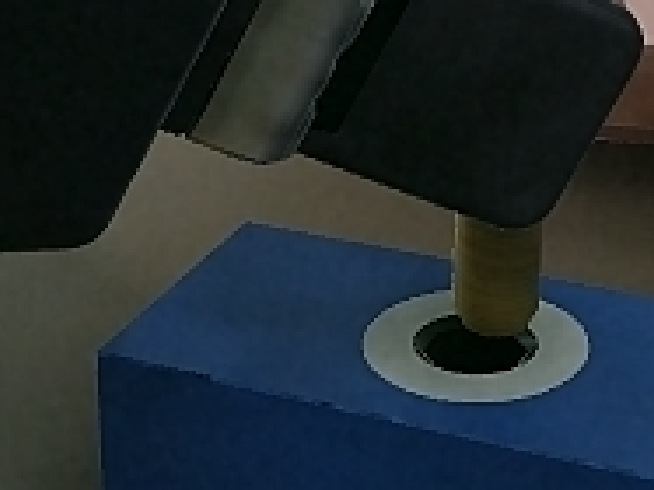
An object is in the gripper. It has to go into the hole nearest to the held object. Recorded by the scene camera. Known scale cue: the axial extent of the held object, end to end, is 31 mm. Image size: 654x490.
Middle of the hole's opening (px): [475, 342]
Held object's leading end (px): [494, 320]
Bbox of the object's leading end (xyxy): [454, 299, 534, 343]
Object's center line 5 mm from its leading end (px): [496, 273]
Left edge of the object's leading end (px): [454, 319]
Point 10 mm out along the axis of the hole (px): [475, 243]
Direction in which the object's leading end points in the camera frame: [-0.03, 0.96, 0.29]
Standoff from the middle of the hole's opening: 2 mm
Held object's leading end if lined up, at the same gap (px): [475, 322]
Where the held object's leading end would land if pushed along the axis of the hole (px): [494, 340]
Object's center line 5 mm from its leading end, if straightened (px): [494, 271]
